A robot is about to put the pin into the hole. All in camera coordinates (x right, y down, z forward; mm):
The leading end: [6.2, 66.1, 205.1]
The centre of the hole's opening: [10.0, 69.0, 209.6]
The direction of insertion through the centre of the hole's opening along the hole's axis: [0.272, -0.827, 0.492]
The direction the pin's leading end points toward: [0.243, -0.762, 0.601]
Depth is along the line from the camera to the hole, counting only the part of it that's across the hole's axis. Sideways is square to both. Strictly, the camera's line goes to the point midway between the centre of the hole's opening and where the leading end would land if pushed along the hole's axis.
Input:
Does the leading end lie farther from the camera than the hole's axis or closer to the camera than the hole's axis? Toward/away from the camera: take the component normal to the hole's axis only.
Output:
Closer
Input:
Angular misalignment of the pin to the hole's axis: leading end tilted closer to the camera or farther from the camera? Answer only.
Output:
Farther
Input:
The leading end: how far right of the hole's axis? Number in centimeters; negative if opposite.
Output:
-0.38
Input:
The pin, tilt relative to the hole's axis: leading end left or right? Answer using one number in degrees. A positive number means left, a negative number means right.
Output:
1
